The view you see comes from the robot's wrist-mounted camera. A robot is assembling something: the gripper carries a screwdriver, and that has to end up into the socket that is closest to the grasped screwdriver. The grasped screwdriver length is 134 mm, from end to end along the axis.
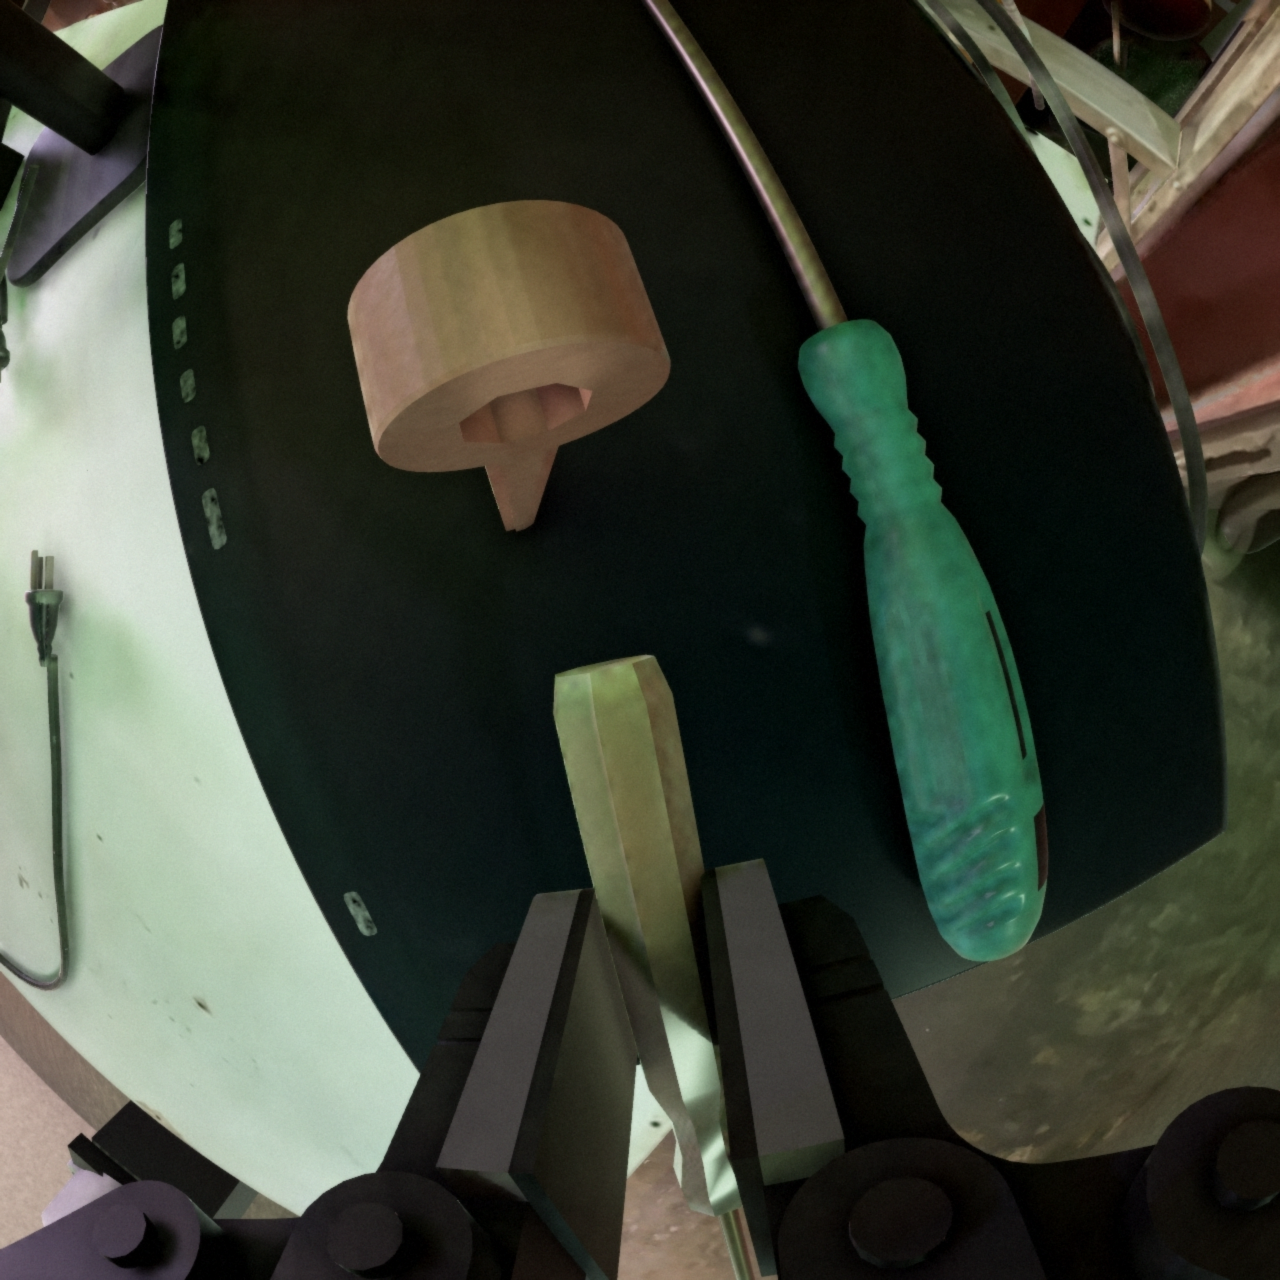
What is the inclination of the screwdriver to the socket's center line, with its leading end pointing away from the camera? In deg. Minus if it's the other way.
+1
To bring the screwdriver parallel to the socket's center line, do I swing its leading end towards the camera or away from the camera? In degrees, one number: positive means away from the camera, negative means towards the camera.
-1
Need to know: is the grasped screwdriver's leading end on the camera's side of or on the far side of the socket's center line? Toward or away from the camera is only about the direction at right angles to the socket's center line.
far side
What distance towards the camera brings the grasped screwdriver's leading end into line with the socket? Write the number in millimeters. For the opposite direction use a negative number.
+3.7
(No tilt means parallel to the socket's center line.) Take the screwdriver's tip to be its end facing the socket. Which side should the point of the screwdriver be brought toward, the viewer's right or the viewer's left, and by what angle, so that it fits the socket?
The viewer's left, 6°
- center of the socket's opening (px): (525, 415)
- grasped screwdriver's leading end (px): (603, 665)
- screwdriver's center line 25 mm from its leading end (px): (654, 901)
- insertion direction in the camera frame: [-0.29, -0.95, -0.06]
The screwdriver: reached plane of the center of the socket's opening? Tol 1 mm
no
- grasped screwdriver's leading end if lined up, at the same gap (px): (602, 669)
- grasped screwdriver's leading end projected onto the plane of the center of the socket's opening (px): (530, 426)
